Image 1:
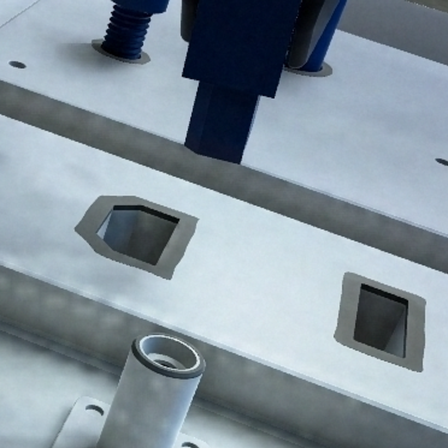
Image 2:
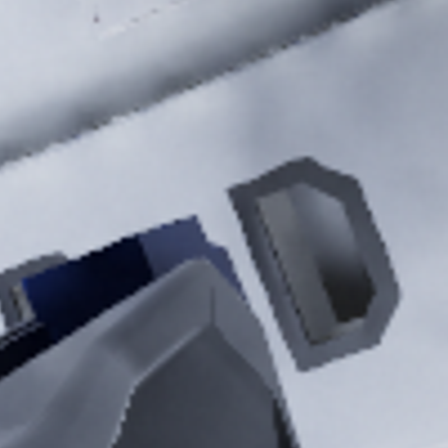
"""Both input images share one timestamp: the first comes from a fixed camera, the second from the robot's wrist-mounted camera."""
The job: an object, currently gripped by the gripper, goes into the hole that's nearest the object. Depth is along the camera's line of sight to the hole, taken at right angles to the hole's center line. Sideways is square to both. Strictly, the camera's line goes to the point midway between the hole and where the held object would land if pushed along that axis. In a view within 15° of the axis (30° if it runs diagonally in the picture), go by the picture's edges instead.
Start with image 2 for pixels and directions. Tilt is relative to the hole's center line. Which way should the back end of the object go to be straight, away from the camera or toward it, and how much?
Away from the camera, 5 degrees.
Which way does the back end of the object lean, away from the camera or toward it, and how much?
Toward the camera, 5 degrees.
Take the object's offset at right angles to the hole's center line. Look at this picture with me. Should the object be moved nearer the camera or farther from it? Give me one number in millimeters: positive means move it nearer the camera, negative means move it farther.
+6.5 mm
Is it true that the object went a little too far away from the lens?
Yes
